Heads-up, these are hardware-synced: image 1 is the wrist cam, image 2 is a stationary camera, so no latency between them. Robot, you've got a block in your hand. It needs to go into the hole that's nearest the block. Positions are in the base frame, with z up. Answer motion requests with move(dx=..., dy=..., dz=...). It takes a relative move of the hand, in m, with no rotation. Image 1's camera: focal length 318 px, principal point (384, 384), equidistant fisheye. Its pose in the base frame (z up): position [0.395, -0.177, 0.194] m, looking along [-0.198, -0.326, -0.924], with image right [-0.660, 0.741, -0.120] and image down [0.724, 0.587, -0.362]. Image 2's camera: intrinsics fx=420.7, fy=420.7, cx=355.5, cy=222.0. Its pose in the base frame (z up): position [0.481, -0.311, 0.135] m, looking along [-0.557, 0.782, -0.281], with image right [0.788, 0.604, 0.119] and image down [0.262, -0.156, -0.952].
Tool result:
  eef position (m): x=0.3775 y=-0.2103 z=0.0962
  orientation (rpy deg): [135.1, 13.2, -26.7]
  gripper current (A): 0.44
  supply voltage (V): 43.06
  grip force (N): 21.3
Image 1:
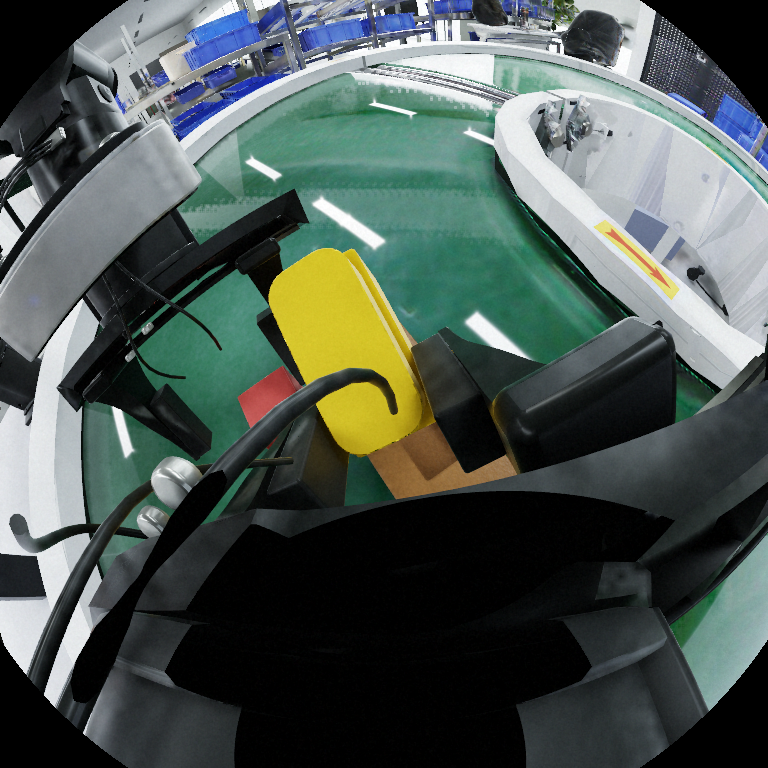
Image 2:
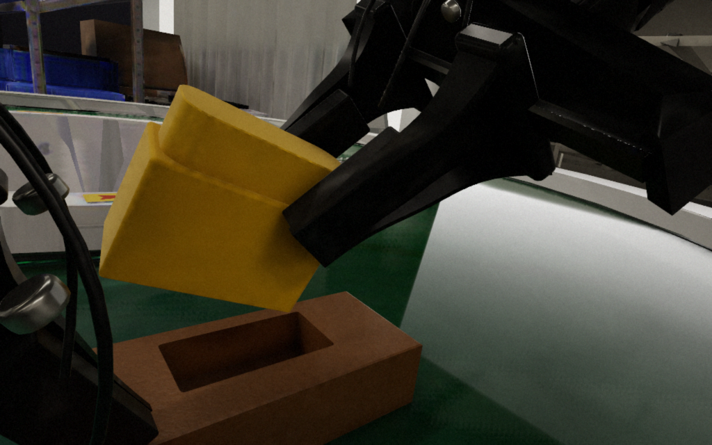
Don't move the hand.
move(dx=0.0000, dy=0.0000, dz=0.0000)

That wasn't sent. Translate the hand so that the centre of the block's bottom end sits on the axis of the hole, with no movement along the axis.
move(dx=0.0011, dy=0.0226, dz=0.0000)
